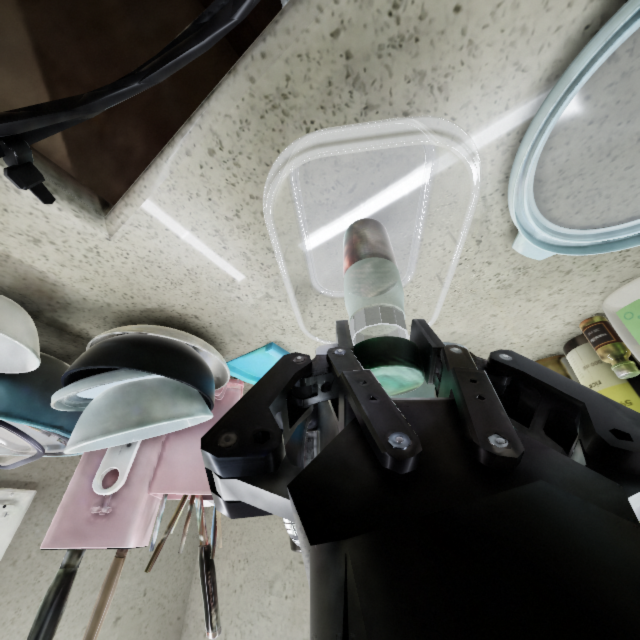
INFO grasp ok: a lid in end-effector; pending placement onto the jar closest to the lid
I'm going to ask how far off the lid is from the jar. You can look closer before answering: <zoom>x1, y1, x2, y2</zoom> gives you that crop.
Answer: <zoom>330, 280, 450, 400</zoom>
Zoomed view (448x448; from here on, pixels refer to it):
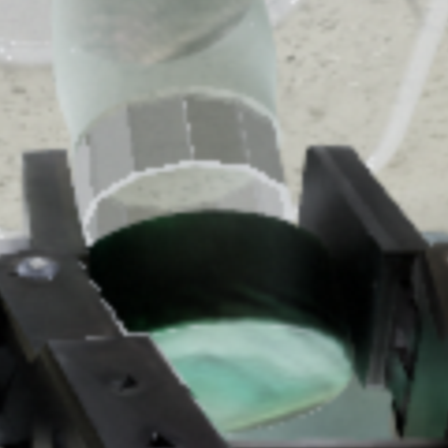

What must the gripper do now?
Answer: Move the lid 8.5 mm away from the viewer. Then guide it straight on.

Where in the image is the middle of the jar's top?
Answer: (185, 223)

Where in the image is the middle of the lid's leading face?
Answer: (195, 281)

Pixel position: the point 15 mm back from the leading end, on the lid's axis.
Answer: (208, 371)

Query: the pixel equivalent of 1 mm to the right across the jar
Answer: 6.0

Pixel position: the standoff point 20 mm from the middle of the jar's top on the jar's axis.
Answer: (201, 328)

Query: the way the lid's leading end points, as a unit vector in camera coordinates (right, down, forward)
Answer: [0.01, -0.80, 0.60]

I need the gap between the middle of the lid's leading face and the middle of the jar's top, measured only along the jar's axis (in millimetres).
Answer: 16.2 mm

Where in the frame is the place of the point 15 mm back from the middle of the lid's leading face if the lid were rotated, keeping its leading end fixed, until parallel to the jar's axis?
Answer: (208, 371)
